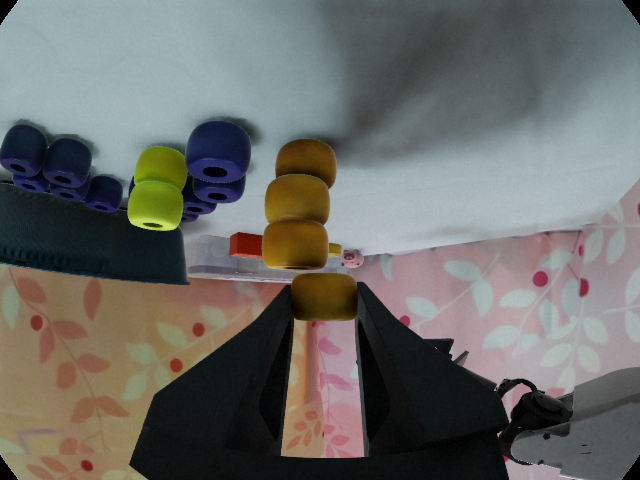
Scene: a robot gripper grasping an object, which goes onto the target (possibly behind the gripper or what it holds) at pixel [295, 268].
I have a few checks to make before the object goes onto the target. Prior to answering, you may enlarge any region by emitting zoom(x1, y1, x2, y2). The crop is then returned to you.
zoom(220, 190, 410, 380)
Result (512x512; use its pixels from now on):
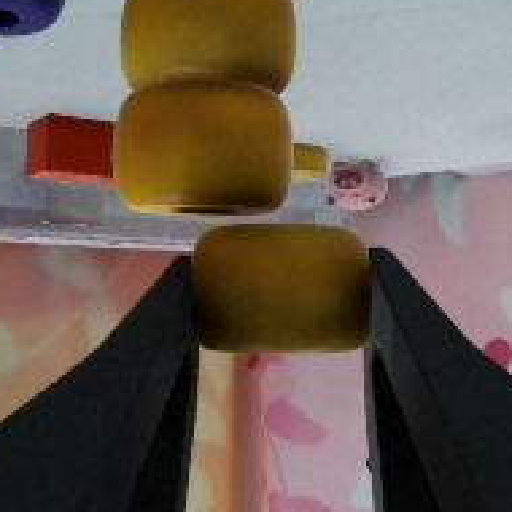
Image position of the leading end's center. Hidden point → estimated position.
(282, 231)
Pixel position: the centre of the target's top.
(202, 211)
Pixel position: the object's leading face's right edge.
(364, 232)
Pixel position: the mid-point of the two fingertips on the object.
(281, 282)
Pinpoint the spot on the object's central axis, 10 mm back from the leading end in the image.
(281, 295)
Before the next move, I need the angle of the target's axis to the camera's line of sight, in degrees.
85
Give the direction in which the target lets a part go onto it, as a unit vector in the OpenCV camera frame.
[0.00, -0.98, 0.19]
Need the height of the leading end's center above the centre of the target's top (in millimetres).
3
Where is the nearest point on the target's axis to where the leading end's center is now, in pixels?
(202, 231)
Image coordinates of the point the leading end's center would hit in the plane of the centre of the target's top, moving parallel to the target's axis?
(282, 211)
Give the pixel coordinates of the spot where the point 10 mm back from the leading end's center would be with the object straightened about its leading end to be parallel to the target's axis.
(282, 295)
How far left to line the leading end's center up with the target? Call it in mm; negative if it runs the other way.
+12
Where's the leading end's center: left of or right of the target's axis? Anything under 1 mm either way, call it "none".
right
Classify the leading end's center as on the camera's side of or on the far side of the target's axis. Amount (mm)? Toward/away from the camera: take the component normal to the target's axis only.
Hard to tell from this view: somewhere between 12 mm to the camera's side and 6 mm to the far side. I'd look again from closer, or from another side.
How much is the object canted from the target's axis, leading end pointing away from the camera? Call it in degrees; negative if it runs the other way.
+4
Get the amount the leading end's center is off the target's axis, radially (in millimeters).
12
